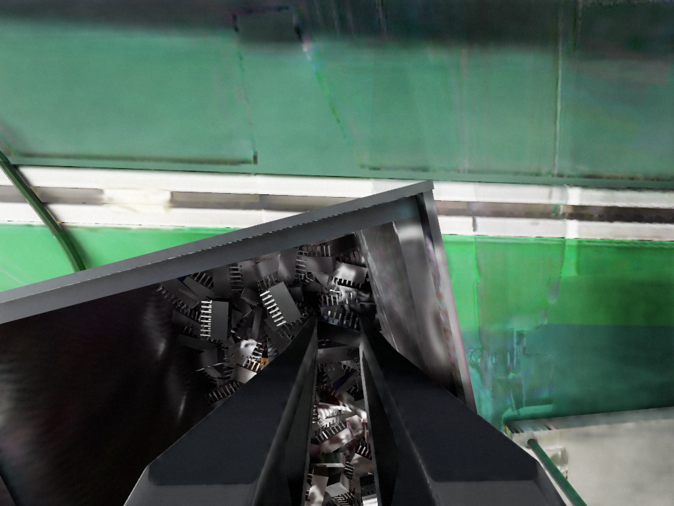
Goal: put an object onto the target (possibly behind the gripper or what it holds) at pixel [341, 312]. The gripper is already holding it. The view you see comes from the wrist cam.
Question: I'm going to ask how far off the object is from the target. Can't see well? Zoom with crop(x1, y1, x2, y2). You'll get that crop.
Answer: crop(290, 260, 390, 360)
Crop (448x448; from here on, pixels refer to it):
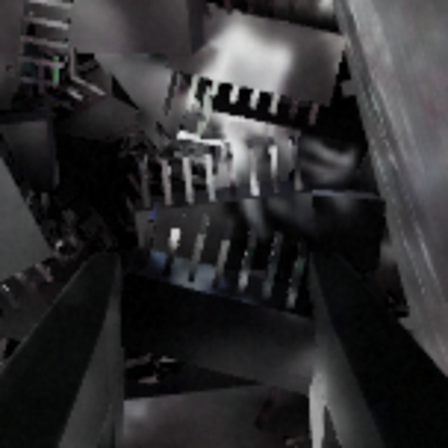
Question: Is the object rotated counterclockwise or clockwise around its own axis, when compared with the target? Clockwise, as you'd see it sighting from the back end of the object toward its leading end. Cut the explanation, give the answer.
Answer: Clockwise
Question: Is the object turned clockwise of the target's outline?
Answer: Yes.
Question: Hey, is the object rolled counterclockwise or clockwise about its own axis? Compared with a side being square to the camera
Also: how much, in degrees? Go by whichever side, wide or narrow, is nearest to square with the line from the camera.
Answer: Clockwise, 2°
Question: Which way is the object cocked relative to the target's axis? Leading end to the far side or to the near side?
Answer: Near side
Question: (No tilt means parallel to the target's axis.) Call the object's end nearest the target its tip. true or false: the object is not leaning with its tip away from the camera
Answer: true
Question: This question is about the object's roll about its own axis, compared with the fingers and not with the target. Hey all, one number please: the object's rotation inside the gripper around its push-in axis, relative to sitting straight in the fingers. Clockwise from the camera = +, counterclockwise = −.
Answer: 12°
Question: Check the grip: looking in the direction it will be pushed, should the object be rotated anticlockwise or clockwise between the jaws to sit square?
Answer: It should be rotated anticlockwise between the jaws.
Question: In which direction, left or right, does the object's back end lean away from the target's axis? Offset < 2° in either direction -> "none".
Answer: Left
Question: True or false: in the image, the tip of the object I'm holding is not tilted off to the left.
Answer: True
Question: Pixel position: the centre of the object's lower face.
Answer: (228, 282)
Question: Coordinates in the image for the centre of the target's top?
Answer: (227, 237)
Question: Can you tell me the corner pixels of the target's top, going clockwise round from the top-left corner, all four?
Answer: (134, 211), (312, 190), (320, 263), (143, 283)
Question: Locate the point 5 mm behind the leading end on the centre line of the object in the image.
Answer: (223, 310)
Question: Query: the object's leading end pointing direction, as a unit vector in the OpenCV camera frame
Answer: [0.12, -0.26, 0.96]
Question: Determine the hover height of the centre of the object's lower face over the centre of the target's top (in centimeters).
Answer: 1.29 cm
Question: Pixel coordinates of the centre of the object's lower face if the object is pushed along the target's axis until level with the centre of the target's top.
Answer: (223, 236)
